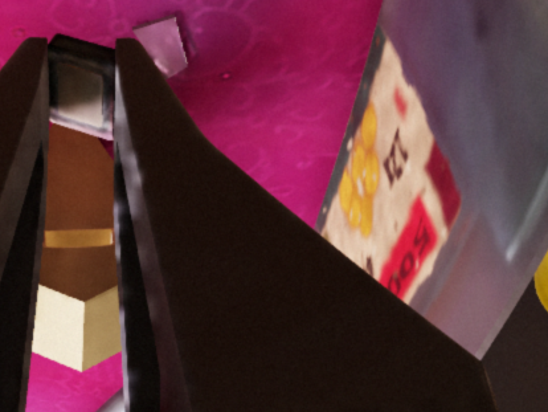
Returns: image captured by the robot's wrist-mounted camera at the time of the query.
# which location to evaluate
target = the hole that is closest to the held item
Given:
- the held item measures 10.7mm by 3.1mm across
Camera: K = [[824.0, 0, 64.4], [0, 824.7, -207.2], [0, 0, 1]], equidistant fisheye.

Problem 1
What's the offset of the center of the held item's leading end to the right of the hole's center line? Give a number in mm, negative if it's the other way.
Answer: 0.5
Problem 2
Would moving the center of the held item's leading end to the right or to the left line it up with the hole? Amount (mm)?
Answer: left, 0.5 mm
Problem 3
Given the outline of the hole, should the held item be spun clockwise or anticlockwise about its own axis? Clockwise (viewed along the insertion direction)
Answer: anticlockwise
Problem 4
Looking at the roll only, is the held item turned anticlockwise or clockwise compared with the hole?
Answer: clockwise
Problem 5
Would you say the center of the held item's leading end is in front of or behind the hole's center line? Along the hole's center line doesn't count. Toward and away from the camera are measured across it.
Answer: in front
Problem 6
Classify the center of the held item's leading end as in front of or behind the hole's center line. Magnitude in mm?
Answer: in front, 1.8 mm
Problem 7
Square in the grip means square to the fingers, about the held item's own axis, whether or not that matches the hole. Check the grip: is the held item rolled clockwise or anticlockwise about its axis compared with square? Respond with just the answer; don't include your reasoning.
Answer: clockwise
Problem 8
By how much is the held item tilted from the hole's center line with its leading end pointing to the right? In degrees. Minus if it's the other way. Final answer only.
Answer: 1
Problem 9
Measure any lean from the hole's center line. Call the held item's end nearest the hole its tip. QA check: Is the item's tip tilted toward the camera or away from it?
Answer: The tip is tilted 4° away from the camera.
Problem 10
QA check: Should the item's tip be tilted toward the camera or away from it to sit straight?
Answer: The tip should be tilted 4° toward the camera.
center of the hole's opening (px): [78, 238]
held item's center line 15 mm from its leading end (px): [84, 52]
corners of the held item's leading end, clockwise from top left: [56, 109], [121, 130], [114, 143], [47, 122]
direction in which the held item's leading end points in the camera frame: [0.01, 0.92, 0.39]
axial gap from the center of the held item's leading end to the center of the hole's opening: 28.6 mm
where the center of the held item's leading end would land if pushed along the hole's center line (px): [81, 246]
